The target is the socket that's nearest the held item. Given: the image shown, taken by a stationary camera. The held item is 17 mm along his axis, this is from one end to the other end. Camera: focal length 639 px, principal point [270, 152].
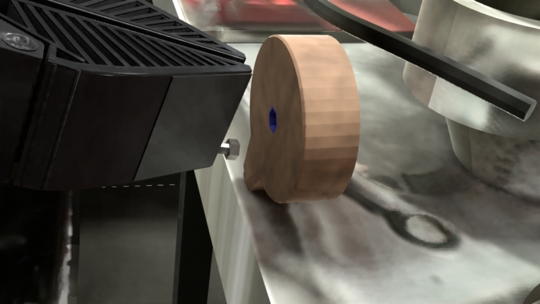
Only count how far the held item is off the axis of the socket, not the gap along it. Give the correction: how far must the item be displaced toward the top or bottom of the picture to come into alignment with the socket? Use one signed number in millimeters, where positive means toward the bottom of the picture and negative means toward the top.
-7.2 mm
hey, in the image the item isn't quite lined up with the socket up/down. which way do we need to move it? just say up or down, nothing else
up
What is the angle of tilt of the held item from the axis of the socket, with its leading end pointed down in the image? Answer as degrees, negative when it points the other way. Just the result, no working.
9
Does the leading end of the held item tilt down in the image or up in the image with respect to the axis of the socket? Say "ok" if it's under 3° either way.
Down
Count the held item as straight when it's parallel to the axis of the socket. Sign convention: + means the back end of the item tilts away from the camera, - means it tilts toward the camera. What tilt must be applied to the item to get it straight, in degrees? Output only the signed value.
+6
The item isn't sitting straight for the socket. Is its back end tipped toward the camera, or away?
Toward
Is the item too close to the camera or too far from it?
Too close
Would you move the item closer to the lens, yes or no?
No
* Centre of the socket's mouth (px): [272, 119]
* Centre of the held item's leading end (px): [236, 149]
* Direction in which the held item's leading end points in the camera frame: [0.91, 0.11, 0.40]
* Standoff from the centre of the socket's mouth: 11.7 mm
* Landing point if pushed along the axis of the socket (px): [281, 147]
